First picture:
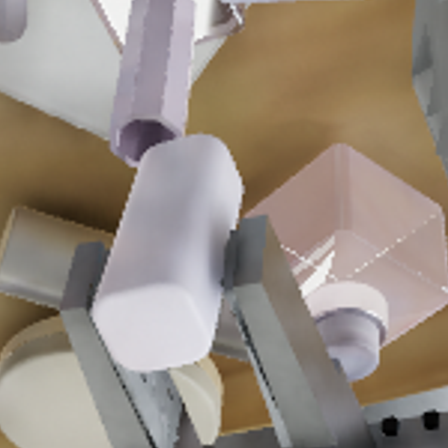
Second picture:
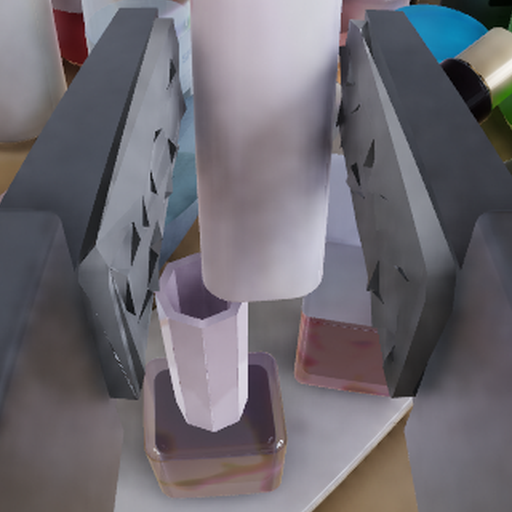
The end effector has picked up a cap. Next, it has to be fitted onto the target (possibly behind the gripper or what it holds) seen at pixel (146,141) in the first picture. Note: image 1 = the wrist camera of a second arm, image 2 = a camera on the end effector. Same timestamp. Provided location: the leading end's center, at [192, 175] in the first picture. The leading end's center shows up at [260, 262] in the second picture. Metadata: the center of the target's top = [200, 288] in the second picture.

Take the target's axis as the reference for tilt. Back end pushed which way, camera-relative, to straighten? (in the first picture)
Away from the camera.
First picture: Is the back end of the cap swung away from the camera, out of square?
No
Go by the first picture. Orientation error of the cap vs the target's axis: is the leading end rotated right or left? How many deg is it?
5° right
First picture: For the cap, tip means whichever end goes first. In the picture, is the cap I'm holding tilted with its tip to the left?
No
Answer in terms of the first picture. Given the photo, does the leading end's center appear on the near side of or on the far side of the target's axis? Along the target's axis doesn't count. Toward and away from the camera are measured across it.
Near side
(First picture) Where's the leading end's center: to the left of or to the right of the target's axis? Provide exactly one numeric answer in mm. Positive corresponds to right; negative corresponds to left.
+8.9
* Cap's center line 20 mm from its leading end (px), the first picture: [175, 240]
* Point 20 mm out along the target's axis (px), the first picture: [135, 220]
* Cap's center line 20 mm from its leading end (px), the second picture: [261, 135]
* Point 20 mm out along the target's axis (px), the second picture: [192, 198]
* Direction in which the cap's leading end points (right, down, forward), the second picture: [-0.02, 0.89, 0.45]
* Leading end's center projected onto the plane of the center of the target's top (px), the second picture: [259, 299]
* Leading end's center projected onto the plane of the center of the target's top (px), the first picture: [195, 140]
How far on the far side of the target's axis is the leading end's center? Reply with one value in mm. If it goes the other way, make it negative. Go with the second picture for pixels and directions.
-2.3
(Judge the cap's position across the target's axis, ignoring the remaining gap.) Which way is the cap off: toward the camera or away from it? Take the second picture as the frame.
Toward the camera, 2.3 mm.
